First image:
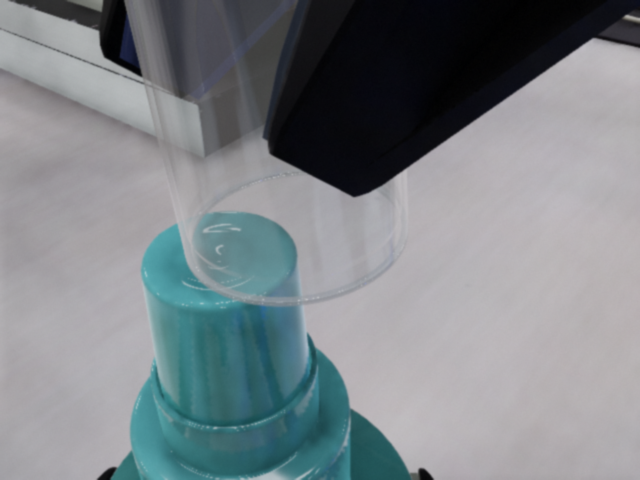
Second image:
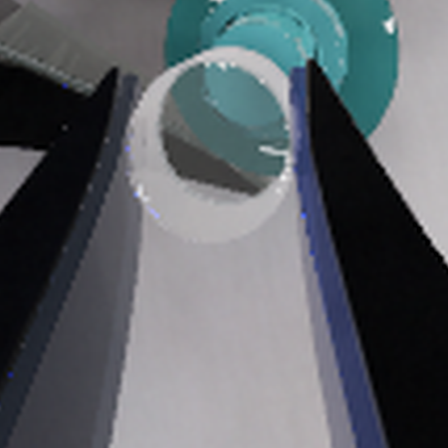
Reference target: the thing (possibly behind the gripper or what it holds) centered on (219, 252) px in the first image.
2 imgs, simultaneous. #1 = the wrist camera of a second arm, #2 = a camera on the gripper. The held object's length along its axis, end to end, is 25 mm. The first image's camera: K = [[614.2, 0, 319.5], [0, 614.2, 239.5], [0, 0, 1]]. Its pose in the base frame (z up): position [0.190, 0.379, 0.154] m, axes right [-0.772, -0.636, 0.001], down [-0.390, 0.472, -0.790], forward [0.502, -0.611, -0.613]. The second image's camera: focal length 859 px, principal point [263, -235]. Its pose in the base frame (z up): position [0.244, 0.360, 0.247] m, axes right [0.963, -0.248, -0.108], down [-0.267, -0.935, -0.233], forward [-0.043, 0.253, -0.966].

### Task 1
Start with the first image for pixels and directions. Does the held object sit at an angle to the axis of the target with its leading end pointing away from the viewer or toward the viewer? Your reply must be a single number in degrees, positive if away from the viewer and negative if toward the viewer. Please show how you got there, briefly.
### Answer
If it were straight, the held object would be seen about 53° from end-on
It's seen about 54° from end-on
Its tail end leans 54 - 53 = 1° away from the viewer, so its leading end points toward the viewer
Final answer: -1
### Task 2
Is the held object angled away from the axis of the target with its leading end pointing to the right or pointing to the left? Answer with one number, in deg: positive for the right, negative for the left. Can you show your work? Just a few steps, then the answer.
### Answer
Leading end at [296, 229]
20 mm back along its center line: [266, 8]
If it were straight, that would be at [289, 8]
The difference has a component of 22.7 px to the left
At about 13.78 px/mm, that's 22.7 / 13.78 = 1.6 mm
Its tail end leans asin(1.6 / 20) = 5° that way, so its leading end points to the right
Final answer: 5
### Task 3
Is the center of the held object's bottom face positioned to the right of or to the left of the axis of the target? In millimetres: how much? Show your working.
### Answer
Leading end at [296, 229], target at [219, 252]
Gap along the axis ≈ 1.8 mm
Pushed straight on, it lands at [296, 245]
Its miss has a component of 77.5 px to the right
Scale that way ≈ 10.77 px/mm
Offset = 77.5 / 10.77 = 7.2 mm
Final answer: Right, 7.2 mm
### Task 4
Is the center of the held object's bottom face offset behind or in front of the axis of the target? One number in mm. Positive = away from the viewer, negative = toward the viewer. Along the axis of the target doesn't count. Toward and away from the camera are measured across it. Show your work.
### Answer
Leading end at [296, 229], target at [219, 252]
Gap along the axis ≈ 1.8 mm
Pushed straight on, it lands at [296, 245]
Its miss has a component of 1.7 px away from the viewer
Scale that way ≈ 6.66 px/mm
Offset = 1.7 / 6.66 = 0.3 mm
Final answer: 0.3
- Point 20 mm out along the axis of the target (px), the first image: [192, 38]
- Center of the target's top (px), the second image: [253, 74]
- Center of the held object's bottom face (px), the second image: [228, 124]
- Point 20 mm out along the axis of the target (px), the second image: [233, 93]
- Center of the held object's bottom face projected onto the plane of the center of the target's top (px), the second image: [230, 122]
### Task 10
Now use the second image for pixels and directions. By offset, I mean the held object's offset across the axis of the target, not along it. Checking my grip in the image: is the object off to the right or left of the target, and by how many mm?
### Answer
Left, 3.2 mm
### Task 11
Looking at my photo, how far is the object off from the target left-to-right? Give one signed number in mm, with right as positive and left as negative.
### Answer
-3.2 mm
